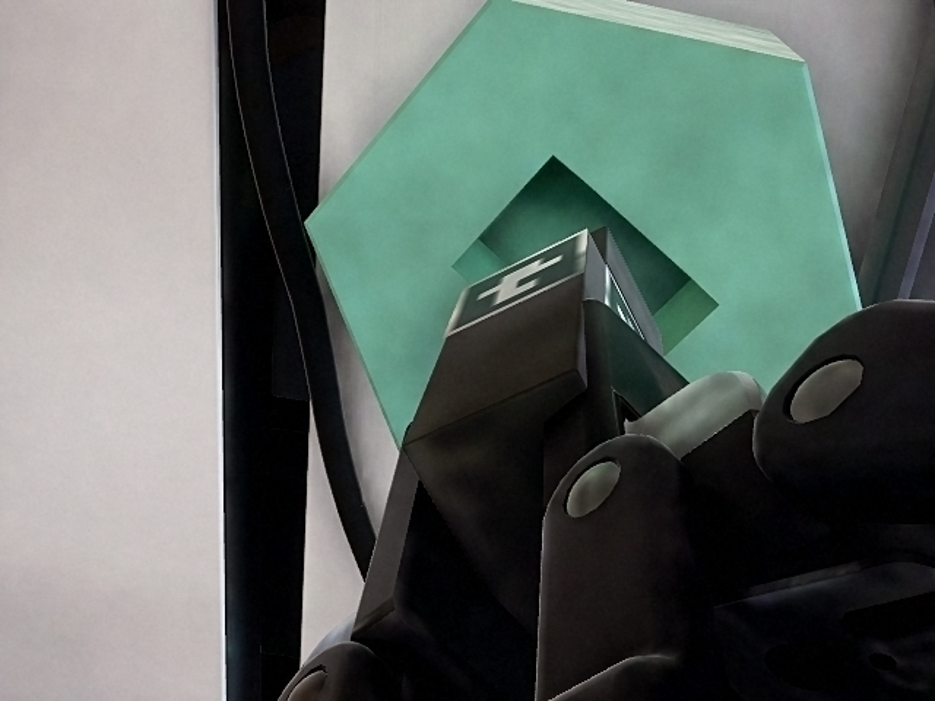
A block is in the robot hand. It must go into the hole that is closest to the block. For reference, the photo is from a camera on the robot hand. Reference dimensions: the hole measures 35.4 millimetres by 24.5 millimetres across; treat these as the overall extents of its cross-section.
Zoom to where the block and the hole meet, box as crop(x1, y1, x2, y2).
crop(350, 0, 880, 530)
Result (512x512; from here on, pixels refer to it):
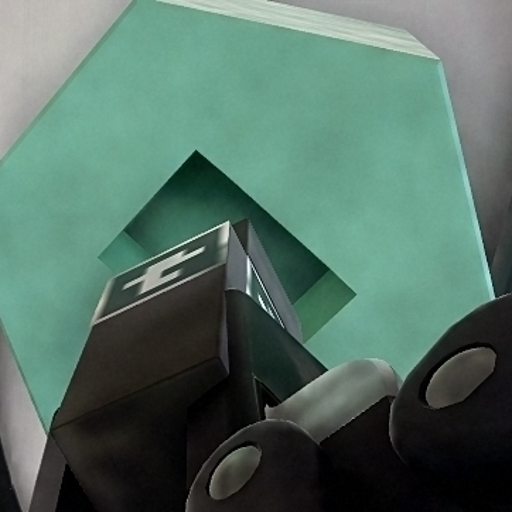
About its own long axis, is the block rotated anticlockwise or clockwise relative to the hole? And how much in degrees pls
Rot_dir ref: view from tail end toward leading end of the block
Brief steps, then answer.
Across its leading end, its midline runs from (166, 320) to (275, 271)
Matched to the hole, that would run from (179, 337) to (262, 254)
So it's rolled about 21° clockwise
Answer: 21 degrees clockwise
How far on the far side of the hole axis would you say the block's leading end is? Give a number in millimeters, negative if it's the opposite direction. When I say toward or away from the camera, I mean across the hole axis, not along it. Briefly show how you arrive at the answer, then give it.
Leading end at (219, 296), hole at (226, 275)
Gap along the axis ≈ 2.9 mm
Pushed straight in, it lands at (220, 290)
Its miss has a component of 14.7 px further from the camera
Scale that way ≈ 5.74 px/mm
Offset = 14.7 / 5.74 = 2.6 mm
Answer: 2.6
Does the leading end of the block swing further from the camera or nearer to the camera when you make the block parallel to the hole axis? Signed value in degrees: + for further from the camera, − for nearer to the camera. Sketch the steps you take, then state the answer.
If it were straight, the block would be seen about 21° from end-on
It's seen about 19° from end-on
Its tail end leans 21 - 19 = 2° nearer to the camera, so its leading end points further from the camera
Answer: -2
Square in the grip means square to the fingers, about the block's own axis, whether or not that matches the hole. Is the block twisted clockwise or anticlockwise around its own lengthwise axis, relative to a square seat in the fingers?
clockwise
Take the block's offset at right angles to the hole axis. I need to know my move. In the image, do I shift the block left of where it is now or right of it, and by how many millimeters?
Right of it, 0.8 mm
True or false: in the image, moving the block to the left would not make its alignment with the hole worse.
False
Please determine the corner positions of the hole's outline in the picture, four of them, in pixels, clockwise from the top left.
(196, 148), (358, 294), (252, 391), (95, 257)
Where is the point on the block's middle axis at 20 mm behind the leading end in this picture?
(215, 342)
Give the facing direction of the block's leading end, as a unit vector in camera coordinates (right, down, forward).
[0.13, -0.37, 0.92]
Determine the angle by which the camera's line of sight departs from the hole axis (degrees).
20
